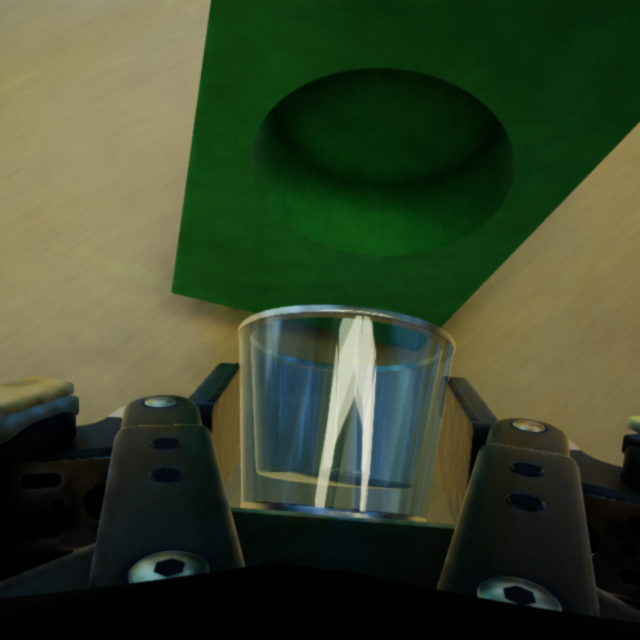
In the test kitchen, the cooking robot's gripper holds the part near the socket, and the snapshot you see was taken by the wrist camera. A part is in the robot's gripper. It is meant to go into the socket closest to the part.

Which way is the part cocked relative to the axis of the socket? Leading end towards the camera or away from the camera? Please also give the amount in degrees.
12.0° towards

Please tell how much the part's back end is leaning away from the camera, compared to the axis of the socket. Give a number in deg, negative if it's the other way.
12.0

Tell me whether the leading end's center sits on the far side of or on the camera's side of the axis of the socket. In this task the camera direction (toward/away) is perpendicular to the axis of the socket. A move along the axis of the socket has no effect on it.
far side

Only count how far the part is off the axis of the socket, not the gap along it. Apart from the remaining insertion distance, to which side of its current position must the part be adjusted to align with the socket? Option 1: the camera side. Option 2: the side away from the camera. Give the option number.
1

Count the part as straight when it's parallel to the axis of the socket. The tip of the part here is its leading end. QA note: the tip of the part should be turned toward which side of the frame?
Right
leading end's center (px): (345,340)
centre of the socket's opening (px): (379,178)
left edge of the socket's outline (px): (251,167)
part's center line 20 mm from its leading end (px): (339,427)
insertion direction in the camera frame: [0.11, -0.86, 0.50]
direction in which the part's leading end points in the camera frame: [0.09, -0.95, 0.31]
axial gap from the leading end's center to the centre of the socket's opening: 23.3 mm
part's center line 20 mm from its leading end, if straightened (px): (337,422)
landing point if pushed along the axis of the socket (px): (354,259)
